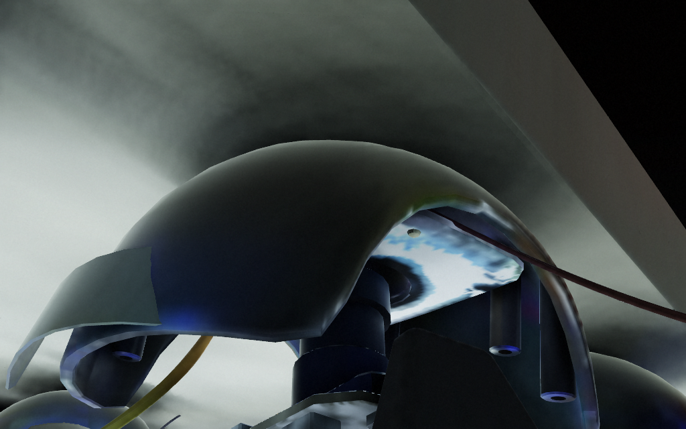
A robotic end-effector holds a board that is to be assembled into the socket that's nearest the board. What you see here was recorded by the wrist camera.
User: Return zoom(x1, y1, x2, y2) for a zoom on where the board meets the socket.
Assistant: zoom(180, 139, 470, 429)
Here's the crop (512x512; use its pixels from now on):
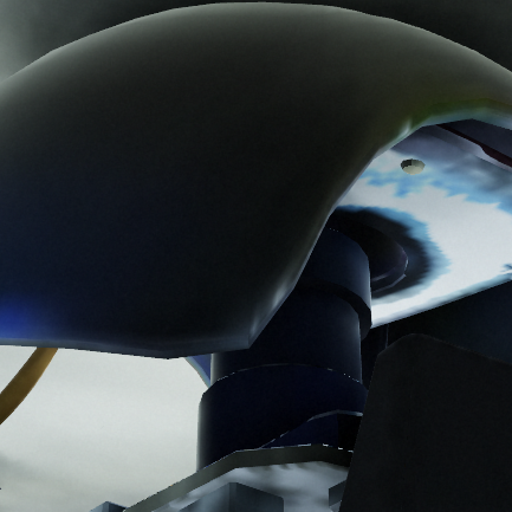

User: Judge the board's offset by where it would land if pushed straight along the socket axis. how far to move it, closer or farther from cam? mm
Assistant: farther, 5.6 mm

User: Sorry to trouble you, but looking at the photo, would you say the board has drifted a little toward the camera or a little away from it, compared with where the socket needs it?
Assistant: toward

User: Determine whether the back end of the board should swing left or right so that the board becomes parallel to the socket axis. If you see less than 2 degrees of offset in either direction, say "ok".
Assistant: Left

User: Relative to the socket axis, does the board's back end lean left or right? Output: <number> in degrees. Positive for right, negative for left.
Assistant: 6

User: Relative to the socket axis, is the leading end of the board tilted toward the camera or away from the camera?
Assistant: Away

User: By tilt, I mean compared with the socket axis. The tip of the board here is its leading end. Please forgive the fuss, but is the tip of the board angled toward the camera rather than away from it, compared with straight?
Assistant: No

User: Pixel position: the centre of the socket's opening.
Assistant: (290, 256)

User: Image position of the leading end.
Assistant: (285, 265)

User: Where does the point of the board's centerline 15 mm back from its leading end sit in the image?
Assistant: (286, 405)

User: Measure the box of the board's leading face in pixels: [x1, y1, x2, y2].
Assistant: [203, 217, 368, 308]

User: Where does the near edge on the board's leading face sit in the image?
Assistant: (289, 216)

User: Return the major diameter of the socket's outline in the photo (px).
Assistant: 234

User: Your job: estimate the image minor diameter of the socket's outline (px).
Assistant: 90

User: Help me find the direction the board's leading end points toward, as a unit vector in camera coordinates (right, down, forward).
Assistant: [-0.01, -0.78, 0.63]

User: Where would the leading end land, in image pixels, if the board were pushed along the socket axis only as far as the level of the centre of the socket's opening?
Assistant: (289, 234)

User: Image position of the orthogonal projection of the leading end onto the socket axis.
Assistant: (286, 286)

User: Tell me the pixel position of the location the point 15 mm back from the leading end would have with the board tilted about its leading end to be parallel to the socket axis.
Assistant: (268, 417)
